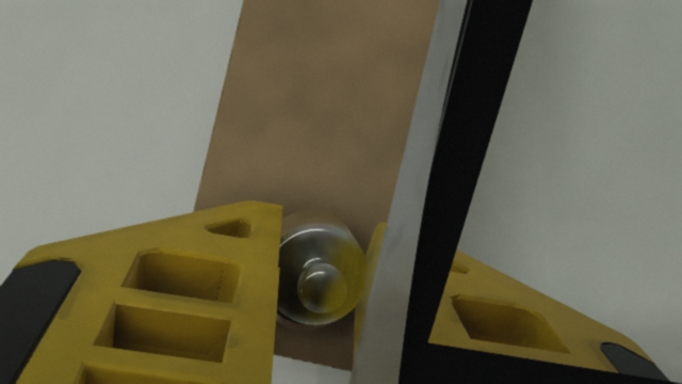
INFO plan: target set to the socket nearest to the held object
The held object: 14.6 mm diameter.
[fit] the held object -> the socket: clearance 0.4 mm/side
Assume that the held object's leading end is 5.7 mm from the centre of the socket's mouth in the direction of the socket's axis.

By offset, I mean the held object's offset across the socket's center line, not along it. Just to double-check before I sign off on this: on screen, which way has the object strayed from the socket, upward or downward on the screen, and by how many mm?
Upward, 4 mm
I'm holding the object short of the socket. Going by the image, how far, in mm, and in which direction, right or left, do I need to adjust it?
1 mm, left
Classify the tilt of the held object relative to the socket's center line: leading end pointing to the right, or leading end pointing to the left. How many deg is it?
5 deg left
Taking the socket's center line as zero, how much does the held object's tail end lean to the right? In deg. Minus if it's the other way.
5
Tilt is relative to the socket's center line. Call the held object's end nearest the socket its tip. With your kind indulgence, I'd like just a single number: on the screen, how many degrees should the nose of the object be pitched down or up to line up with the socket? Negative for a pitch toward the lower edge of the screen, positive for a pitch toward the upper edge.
-13°
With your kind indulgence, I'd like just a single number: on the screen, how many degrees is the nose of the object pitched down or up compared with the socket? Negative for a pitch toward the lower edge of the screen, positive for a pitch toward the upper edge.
+13°
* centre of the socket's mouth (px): (305, 282)
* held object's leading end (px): (309, 255)
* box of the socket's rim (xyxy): [258, 235, 352, 330]
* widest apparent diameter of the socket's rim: 95 px
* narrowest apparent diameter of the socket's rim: 94 px
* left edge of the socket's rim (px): (257, 282)
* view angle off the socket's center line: 2 deg
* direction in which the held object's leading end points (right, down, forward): [-0.12, -0.15, 0.98]
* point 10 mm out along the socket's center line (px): (305, 284)
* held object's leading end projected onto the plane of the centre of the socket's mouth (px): (309, 255)
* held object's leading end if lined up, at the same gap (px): (305, 283)
